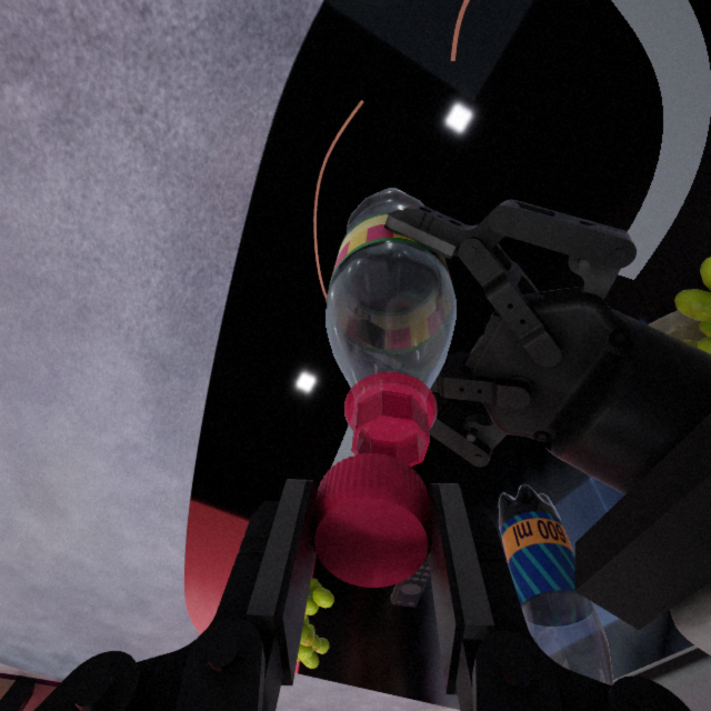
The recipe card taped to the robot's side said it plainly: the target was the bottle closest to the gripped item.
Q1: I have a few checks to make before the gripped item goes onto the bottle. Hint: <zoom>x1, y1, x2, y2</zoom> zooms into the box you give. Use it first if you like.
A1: <zoom>280, 350, 490, 560</zoom>
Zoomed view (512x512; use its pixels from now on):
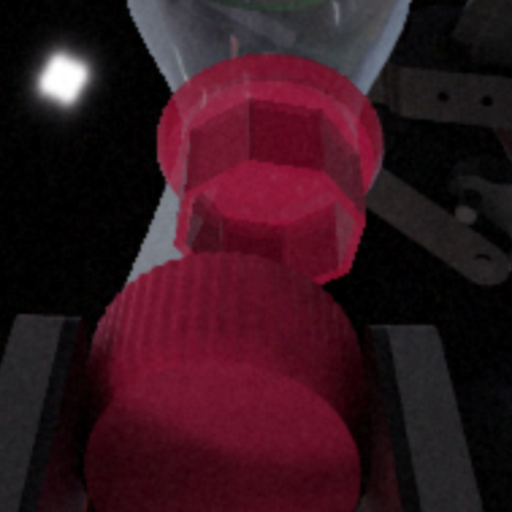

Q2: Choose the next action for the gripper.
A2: Tilt the gripped item's back end 13° away from the camera, pivoting on its leading end. Shift the gripped item 5.1 mm right. Then push it straight on.

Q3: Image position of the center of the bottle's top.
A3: (269,233)

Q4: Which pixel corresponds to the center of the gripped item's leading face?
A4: (225,367)

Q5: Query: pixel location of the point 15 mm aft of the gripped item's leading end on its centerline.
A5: (221,468)

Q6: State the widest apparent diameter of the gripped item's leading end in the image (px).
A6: 271 px

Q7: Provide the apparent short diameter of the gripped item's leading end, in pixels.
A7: 222 px

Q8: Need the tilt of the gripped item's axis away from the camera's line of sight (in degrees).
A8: 39°

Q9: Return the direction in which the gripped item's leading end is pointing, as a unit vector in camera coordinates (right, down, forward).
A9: [0.06, -0.34, 0.94]

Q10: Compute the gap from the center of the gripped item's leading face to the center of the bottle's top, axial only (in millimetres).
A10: 21.0 mm

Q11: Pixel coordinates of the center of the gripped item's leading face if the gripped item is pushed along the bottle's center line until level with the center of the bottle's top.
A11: (229,232)

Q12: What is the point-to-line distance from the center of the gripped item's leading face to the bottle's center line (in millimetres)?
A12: 5.1 mm
